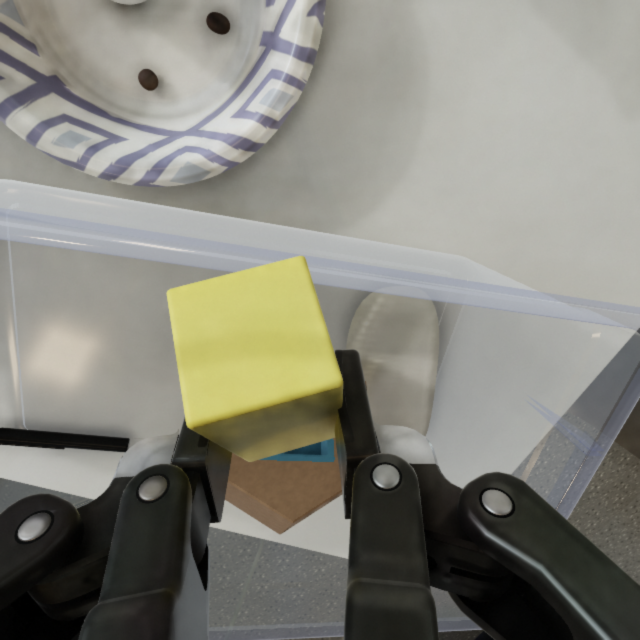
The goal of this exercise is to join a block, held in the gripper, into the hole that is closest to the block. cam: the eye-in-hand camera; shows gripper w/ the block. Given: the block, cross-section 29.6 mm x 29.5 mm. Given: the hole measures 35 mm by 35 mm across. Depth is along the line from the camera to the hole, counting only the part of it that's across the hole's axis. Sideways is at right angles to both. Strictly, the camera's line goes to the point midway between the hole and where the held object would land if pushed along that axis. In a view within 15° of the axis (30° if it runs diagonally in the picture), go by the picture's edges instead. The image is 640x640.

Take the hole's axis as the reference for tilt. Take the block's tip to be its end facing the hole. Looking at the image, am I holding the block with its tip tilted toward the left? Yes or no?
No
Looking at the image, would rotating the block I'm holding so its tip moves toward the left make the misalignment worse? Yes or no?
No
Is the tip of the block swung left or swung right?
It's swung right.
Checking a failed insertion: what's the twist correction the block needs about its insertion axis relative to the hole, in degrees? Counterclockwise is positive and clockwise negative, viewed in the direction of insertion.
-14°
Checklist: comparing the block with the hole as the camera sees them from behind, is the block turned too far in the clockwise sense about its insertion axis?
No
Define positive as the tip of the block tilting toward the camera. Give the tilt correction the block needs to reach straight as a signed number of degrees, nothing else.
16
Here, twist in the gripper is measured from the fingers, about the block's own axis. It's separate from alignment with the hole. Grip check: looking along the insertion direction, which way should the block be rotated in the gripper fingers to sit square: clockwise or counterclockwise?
Clockwise
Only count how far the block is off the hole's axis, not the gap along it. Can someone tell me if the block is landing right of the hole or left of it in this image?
It's landing left of it.
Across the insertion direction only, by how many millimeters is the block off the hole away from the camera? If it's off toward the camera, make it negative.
-29.8 mm
